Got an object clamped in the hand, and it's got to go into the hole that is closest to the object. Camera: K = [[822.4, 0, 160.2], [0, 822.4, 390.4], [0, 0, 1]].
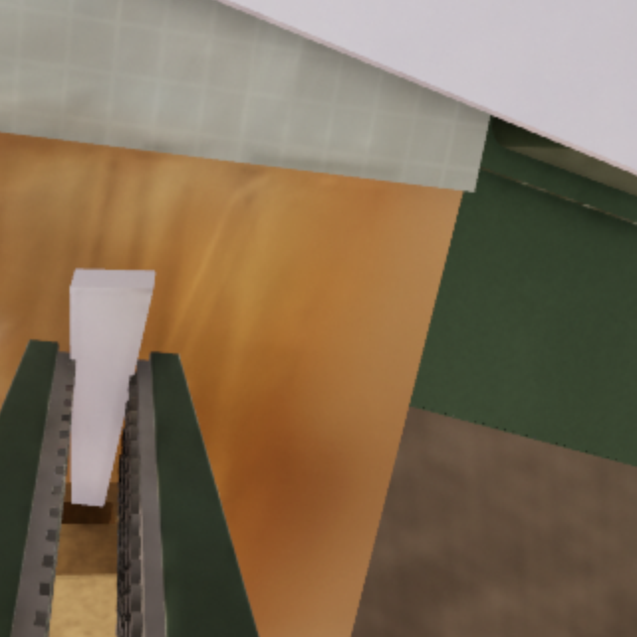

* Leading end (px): [88, 497]
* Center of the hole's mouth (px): [87, 513]
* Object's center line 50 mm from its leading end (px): [107, 305]
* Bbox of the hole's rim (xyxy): [60, 502, 115, 524]
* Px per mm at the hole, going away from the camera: 3.7
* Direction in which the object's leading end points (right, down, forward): [-0.12, 0.66, 0.74]
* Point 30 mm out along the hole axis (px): [100, 393]
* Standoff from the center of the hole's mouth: 5 mm
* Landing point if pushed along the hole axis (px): [87, 514]
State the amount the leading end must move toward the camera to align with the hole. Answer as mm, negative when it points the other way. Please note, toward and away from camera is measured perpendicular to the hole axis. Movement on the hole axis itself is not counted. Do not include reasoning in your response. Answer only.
0
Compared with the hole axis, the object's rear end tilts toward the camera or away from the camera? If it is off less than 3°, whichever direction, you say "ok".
Toward
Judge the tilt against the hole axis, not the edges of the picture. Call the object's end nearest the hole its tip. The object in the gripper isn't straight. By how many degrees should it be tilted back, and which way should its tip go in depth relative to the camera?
11°, tip toward the camera
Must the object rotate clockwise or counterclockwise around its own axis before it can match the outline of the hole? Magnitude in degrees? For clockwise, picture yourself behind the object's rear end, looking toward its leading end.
Counterclockwise, 12°
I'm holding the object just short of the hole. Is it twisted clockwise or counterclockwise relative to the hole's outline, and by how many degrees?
Clockwise, 12 degrees.
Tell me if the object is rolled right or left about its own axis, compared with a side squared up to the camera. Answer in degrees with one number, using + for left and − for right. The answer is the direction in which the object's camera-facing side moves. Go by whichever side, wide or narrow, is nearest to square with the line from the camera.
4
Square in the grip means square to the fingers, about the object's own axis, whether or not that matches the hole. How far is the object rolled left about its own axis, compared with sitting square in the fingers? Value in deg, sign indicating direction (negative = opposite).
5
